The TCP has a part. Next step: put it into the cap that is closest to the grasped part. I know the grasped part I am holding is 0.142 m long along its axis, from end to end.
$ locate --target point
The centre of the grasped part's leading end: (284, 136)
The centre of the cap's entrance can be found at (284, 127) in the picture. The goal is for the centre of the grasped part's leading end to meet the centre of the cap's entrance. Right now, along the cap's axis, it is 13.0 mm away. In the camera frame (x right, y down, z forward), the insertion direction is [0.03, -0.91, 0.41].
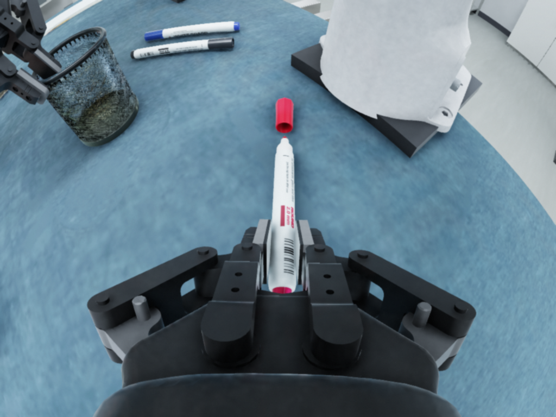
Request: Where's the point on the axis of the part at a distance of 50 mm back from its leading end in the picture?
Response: (284, 177)

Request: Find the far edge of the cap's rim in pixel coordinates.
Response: (284, 132)

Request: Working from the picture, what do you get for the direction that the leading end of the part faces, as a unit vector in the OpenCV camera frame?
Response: [0.03, -0.78, 0.63]

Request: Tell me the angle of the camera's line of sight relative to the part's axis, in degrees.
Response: 36 degrees

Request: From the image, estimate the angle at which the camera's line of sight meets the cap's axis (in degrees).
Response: 48 degrees

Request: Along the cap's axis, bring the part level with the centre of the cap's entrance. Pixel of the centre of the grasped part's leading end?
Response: (284, 125)

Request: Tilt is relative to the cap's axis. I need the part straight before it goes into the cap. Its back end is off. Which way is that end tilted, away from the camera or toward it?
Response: Toward the camera.

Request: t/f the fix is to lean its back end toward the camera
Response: false

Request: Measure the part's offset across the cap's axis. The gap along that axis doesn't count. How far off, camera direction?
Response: 3.0 mm too close to the camera.

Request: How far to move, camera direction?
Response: 3.0 mm away from the camera.
